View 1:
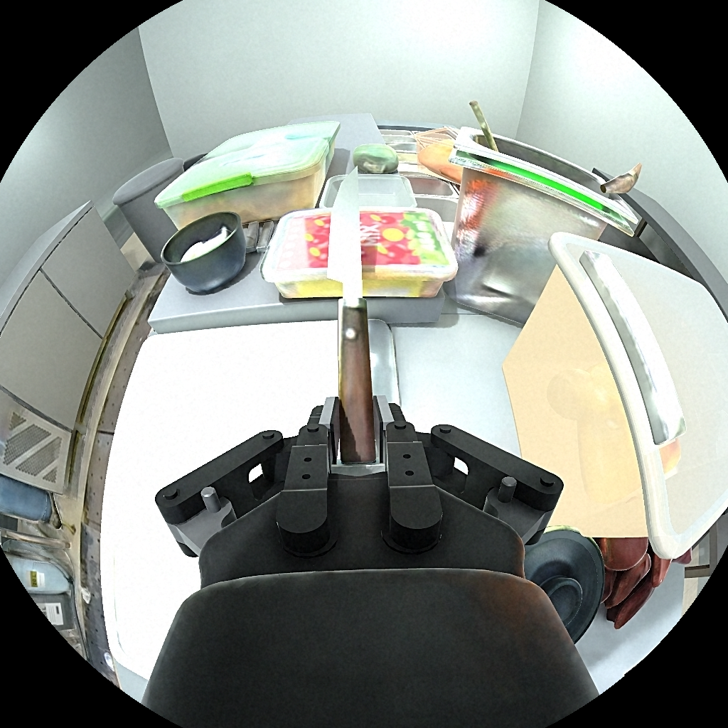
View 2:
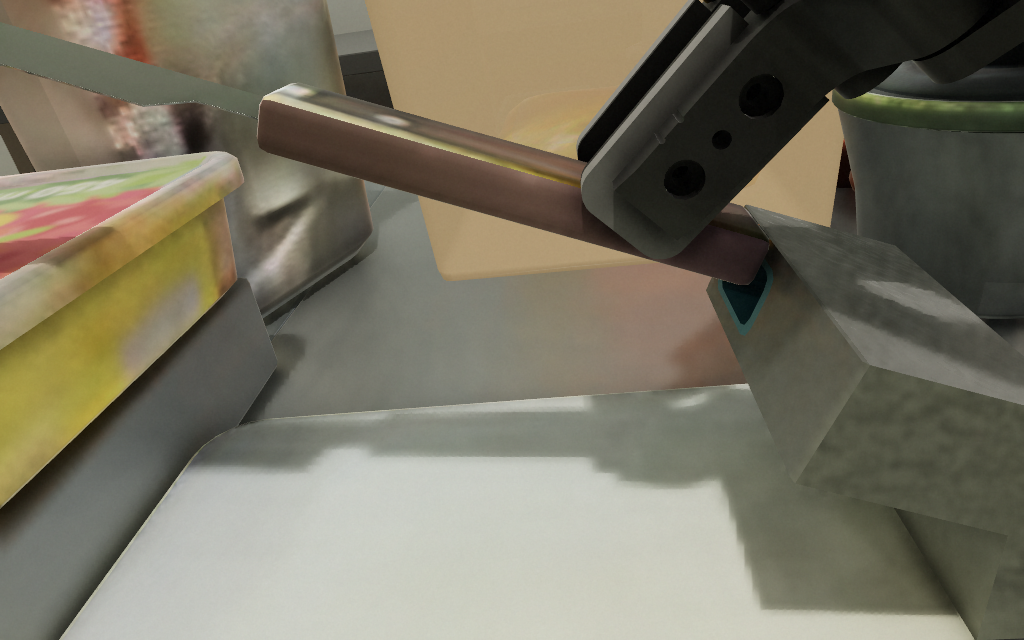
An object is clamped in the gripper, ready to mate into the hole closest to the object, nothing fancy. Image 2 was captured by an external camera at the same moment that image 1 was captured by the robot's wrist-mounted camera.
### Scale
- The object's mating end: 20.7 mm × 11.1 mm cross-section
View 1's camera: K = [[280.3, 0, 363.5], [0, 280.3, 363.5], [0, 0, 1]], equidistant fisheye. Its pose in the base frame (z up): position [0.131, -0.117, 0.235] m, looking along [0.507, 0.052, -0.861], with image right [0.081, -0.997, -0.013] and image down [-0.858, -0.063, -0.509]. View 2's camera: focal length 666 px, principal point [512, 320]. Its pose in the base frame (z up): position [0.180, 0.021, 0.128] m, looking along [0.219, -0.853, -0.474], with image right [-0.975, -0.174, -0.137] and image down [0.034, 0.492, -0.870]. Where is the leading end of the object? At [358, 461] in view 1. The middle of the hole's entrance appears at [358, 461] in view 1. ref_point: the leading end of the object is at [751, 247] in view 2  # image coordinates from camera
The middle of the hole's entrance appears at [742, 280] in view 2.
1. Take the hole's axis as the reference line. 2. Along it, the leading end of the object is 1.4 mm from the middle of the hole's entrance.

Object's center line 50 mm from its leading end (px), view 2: [513, 180]
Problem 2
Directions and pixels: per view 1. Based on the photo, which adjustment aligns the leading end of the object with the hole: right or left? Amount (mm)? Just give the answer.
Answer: Right, 0.1 mm
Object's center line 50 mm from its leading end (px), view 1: [355, 376]
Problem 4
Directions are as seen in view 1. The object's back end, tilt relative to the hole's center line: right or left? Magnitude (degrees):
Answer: 0°
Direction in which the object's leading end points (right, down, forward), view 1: [0.04, 0.99, -0.13]
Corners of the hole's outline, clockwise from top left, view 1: [341, 460], [375, 458], [376, 462], [340, 464]
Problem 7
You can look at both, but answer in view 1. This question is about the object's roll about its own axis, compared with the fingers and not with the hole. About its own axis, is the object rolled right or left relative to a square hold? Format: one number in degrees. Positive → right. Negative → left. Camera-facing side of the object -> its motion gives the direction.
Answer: -1
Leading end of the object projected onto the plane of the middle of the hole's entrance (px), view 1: [358, 464]
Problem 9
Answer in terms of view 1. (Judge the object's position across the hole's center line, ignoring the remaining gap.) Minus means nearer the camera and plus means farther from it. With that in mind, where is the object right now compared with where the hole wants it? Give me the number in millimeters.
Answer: -7.3 mm
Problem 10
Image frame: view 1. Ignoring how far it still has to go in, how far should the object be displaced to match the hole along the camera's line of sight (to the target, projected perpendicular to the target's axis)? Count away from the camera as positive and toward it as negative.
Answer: +7.3 mm
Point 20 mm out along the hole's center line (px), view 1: [357, 429]
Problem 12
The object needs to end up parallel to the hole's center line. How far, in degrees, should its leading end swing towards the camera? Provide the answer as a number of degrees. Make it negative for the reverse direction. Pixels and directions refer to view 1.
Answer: 0
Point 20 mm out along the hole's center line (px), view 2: [651, 255]
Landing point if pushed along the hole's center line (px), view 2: [758, 248]
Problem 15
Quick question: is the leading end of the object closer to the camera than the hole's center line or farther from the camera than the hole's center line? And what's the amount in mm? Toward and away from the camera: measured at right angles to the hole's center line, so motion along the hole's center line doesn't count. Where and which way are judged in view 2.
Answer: Closer, 2.3 mm
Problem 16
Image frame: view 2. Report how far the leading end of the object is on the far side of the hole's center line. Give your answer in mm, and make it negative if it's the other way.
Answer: -2.3
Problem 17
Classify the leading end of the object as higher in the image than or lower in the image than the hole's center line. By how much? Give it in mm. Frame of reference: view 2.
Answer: Higher, 7.0 mm
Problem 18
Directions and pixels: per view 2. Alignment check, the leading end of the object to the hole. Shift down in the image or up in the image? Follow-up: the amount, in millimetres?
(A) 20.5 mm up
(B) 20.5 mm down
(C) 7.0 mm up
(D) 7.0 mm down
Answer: D
